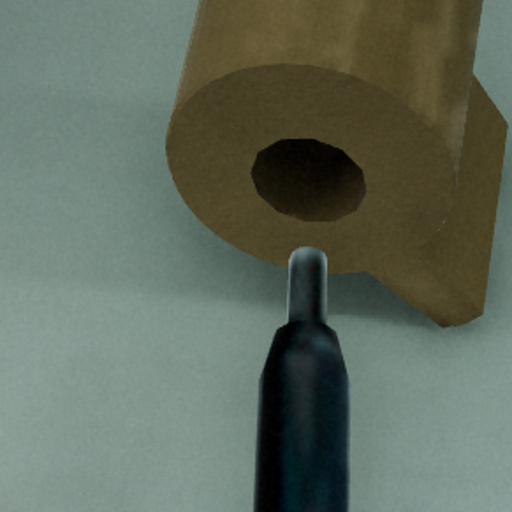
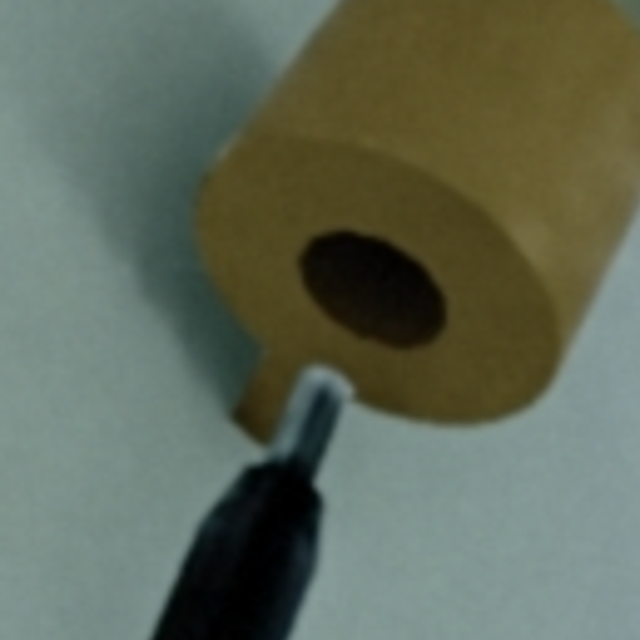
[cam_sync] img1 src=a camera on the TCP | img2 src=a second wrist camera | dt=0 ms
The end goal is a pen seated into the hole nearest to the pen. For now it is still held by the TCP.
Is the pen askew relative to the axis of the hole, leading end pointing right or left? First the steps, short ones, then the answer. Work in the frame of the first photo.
Leading end at (308, 259)
20 mm back along its center line: (304, 403)
If it were straight, that would be at (280, 406)
The difference has a component of 22.5 px right
At about 8.74 px/mm, that's 22.5 / 8.74 = 2.6 mm
Its back end leans asin(2.6 / 20) = 7° that way, so its leading end points left
=> Left
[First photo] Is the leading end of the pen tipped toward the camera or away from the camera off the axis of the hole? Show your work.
Leading end at (308, 259)
20 mm back along its center line: (304, 403)
If it were straight, that would be at (280, 406)
The difference has a component of 5.9 px toward the camera
At about 4.31 px/mm, that's 5.9 / 4.31 = 1.4 mm
Its back end leans asin(1.4 / 20) = 4° that way, so its leading end points away from the camera
=> Away
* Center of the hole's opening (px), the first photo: (308, 182)
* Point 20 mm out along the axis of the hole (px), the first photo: (281, 323)
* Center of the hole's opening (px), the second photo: (372, 291)
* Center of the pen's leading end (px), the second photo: (325, 382)
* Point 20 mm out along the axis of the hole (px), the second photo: (276, 448)
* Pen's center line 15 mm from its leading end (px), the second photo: (267, 523)
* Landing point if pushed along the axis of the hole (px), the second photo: (372, 304)
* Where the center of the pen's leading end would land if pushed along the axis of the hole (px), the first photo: (321, 188)
